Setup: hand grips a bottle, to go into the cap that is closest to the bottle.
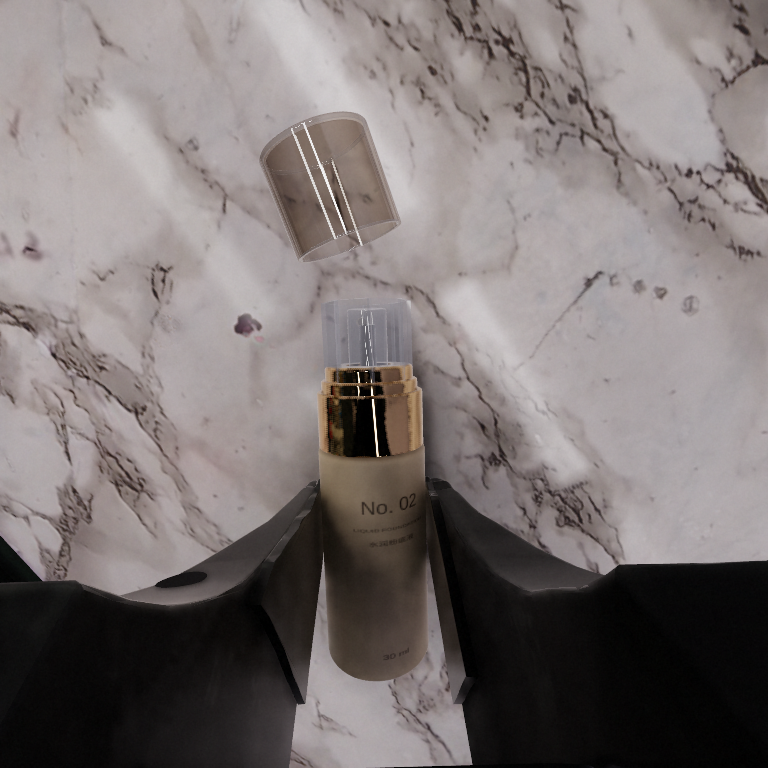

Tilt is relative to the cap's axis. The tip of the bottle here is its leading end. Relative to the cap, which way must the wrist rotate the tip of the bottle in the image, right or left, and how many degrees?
Left, 18.7 degrees
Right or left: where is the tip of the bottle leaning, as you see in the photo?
right
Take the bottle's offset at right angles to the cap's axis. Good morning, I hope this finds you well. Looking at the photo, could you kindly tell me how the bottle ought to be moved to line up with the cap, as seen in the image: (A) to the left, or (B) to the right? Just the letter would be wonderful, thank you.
B
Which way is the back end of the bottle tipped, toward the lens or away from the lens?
Toward the lens
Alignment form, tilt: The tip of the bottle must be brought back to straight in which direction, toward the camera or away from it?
The tip must be brought back 4.8° toward the camera.
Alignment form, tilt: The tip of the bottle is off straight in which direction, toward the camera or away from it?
The tip is off straight by 4.8° away from the camera.
